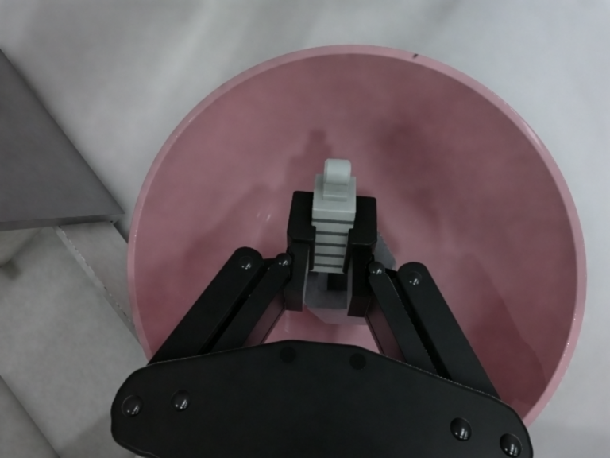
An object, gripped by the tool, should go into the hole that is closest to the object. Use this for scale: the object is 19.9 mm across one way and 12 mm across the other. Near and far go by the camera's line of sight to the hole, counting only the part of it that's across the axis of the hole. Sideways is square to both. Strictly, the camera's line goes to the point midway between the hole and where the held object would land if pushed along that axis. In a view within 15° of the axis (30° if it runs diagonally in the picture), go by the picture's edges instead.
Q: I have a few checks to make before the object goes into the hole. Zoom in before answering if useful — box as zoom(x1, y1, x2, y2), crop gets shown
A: zoom(220, 110, 400, 290)
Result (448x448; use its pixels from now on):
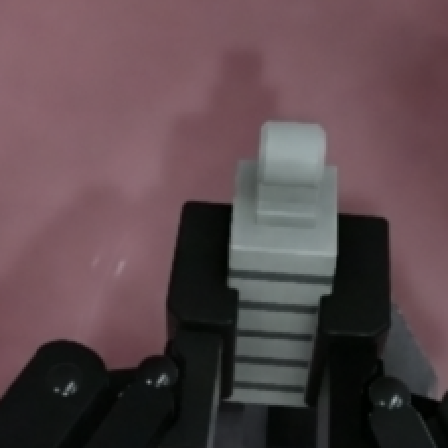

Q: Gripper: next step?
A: Swing the object's rear end 17.3° left and 13.5° toward the camera, pivoting on its leading end. Shift the object 1 mm right and 4 mm toward the camera. Then guide it straight in.

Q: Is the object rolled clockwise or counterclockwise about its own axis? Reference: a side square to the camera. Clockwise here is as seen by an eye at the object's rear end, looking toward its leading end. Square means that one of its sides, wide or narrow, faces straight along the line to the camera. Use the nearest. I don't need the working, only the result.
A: counterclockwise
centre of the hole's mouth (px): (294, 372)
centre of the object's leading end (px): (270, 342)
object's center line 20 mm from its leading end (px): (280, 248)
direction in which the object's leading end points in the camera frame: [-0.02, 0.61, 0.80]
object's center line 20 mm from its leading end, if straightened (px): (248, 296)
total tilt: 21.8°
